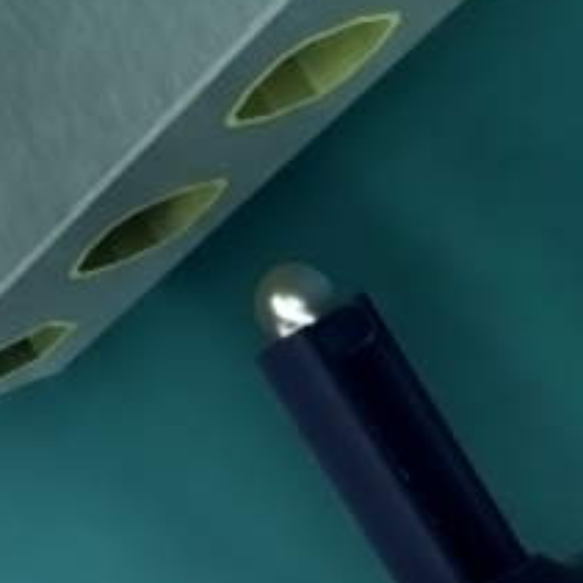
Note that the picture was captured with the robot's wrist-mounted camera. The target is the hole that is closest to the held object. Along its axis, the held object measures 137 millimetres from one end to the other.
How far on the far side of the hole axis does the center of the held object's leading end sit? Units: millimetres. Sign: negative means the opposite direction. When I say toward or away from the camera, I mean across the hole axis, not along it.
+2.1
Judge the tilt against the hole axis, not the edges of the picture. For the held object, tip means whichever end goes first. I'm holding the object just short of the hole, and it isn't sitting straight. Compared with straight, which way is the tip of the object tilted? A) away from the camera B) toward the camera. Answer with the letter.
B
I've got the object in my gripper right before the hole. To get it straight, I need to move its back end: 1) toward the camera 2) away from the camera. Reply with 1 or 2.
1
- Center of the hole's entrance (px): (148, 228)
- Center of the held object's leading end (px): (273, 268)
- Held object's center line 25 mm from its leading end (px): (420, 503)
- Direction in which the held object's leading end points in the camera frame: [-0.52, -0.84, -0.19]
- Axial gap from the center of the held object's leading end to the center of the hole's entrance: 8.3 mm
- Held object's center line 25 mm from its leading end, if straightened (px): (423, 503)
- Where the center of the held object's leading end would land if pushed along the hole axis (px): (222, 189)
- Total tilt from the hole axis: 5.9°
